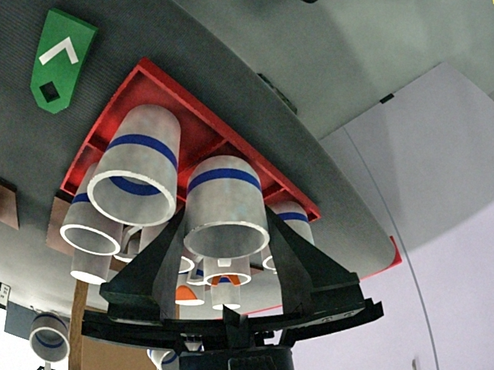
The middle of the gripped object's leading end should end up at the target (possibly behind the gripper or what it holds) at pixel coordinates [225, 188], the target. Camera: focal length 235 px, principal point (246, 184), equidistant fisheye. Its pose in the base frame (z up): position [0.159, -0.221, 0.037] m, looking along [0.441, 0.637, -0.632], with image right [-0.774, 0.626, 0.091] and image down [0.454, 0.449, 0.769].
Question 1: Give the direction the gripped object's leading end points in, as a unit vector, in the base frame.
[0.02, 0.00, -1.00]

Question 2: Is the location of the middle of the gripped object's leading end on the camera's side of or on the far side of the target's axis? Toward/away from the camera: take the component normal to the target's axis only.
camera's side

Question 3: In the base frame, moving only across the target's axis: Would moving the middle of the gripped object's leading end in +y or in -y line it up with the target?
+y

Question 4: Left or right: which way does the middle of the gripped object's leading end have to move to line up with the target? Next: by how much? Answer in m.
0.0012 m right

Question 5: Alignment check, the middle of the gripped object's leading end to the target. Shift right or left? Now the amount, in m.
0.0012 m right

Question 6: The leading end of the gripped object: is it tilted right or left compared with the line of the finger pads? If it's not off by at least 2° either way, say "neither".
neither

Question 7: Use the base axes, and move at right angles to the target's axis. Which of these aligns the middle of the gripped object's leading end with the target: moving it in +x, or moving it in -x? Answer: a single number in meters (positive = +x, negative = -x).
0.0120

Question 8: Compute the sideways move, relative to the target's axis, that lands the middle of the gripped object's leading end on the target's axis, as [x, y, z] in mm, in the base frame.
[12.0, 15.2, 0.0]
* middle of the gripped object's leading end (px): (223, 177)
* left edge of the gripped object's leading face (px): (192, 178)
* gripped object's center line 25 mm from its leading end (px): (224, 202)
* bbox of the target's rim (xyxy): [164, 140, 284, 219]
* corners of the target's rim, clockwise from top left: (164, 188), (227, 140), (284, 187), (223, 219)
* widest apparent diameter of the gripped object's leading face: 62 px
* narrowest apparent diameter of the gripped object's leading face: 41 px
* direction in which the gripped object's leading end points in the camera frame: [-0.10, -0.76, 0.64]
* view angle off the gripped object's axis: 48°
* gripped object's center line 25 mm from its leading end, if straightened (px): (224, 203)
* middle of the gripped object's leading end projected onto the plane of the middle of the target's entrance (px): (223, 173)
